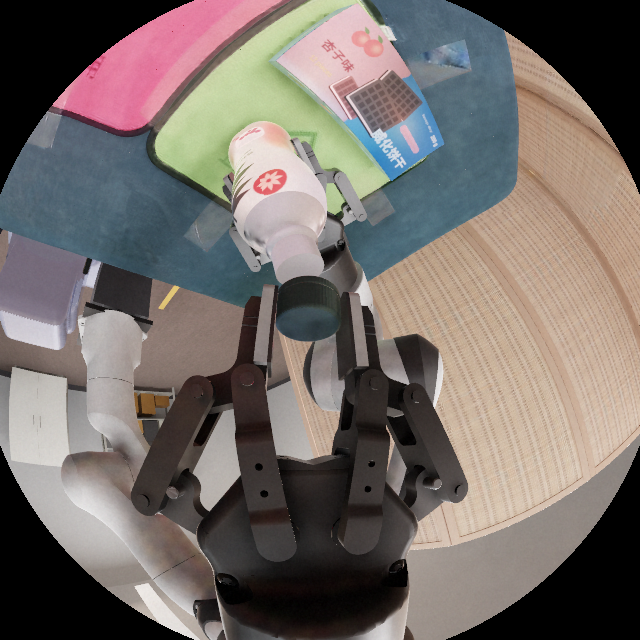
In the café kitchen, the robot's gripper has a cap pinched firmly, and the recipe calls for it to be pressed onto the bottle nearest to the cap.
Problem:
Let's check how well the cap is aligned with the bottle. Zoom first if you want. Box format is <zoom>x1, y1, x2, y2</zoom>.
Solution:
<zoom>220, 220, 350, 350</zoom>
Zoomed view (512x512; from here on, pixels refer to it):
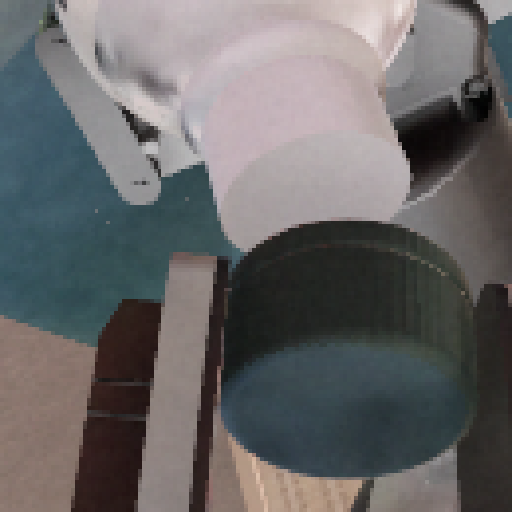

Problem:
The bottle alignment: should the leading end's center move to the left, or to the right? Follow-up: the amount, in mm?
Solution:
0.5 mm right
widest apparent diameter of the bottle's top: 196 px
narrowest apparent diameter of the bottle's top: 118 px
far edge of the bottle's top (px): [333, 253]
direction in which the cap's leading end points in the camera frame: [-0.04, -0.82, 0.57]

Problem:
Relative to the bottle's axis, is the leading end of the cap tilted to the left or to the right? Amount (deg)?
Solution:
13.3° right

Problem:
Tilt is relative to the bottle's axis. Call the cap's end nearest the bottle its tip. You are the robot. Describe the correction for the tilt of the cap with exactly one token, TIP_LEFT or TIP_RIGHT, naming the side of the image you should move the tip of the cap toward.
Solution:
TIP_LEFT

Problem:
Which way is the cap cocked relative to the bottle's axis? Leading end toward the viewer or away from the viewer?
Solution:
away

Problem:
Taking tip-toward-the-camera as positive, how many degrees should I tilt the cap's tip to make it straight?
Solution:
11.3 degrees
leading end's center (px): [347, 304]

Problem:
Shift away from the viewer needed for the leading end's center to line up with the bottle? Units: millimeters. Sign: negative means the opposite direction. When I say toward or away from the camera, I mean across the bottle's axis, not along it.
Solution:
-0.3
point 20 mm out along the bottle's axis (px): [356, 321]
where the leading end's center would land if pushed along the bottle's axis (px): [314, 203]
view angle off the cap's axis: 49.5°
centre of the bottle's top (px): [316, 201]
